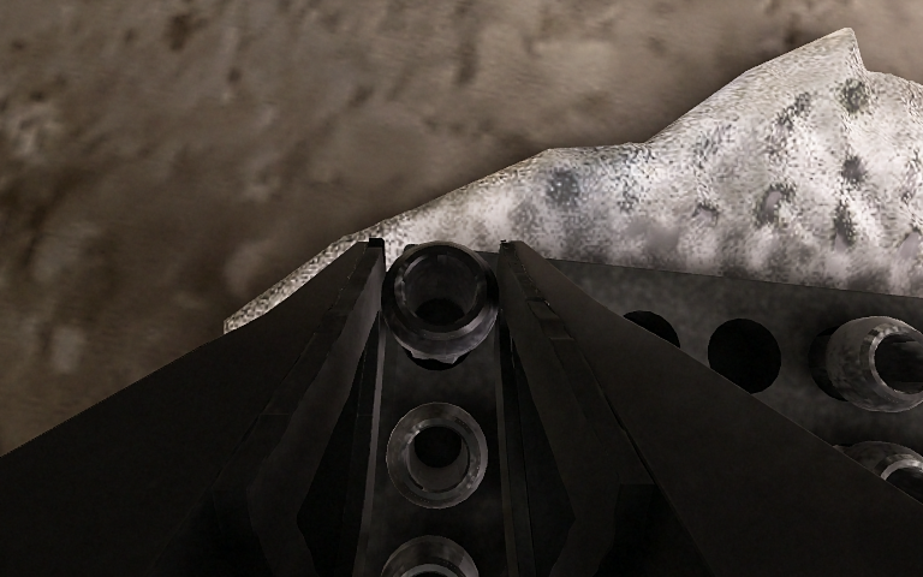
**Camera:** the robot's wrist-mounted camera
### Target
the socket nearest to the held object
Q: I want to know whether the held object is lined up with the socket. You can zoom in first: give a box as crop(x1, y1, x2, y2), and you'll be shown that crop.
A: crop(360, 260, 500, 400)
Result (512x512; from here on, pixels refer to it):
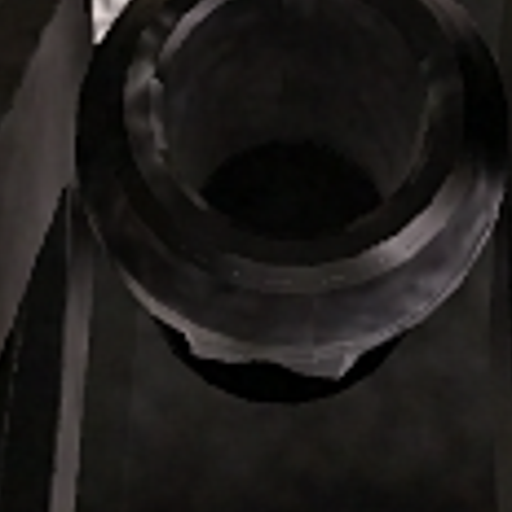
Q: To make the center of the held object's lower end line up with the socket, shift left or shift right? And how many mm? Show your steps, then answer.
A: Leading end at [287, 248], socket at [283, 264]
Gap along the axis ≈ 9.7 mm
Pushed straight in, it lands at [286, 264]
Its miss has a component of 3.3 px right
Scale that way ≈ 15.15 px/mm
Offset = 3.3 / 15.15 = 0.2 mm
Answer: 0.2 mm left
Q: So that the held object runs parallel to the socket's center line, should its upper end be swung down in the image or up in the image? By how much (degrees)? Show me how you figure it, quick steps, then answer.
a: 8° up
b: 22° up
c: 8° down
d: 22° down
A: Leading end at [287, 248]
20 mm back along its center line: [292, 153]
If it were straight, that would be at [290, 207]
The difference has a component of 54.5 px up in the image
At about 19.35 px/mm, that's 54.5 / 19.35 = 2.8 mm
Its upper end leans asin(2.8 / 20) = 8° that way, so its leading end points down in the image
Answer: c
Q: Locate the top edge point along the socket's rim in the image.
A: [284, 126]
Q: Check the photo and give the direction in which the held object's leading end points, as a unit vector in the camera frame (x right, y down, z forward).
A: [-0.05, 0.32, 0.95]
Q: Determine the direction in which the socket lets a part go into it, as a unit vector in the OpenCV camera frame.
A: [-0.05, 0.18, 0.98]
